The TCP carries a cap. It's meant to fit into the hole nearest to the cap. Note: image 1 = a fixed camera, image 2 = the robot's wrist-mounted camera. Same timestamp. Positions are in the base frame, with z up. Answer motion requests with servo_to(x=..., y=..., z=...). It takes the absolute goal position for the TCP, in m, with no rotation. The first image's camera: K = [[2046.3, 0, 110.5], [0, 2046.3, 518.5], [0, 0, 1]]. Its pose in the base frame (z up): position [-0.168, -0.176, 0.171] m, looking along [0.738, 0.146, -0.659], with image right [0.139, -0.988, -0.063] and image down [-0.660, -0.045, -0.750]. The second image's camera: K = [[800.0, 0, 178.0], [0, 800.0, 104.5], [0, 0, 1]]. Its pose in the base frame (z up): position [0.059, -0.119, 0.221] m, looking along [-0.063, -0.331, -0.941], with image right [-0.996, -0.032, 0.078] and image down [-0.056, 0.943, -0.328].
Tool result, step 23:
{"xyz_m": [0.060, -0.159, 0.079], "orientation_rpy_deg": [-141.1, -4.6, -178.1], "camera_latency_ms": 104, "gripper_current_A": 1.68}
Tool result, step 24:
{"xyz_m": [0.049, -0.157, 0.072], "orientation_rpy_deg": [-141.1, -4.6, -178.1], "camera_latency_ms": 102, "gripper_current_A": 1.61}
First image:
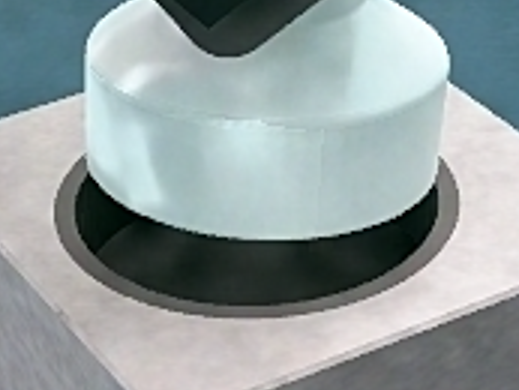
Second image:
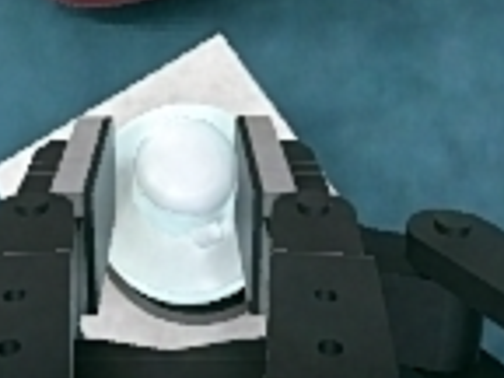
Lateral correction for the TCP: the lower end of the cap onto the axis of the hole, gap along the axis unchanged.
servo_to(x=0.047, y=-0.156, z=0.072)
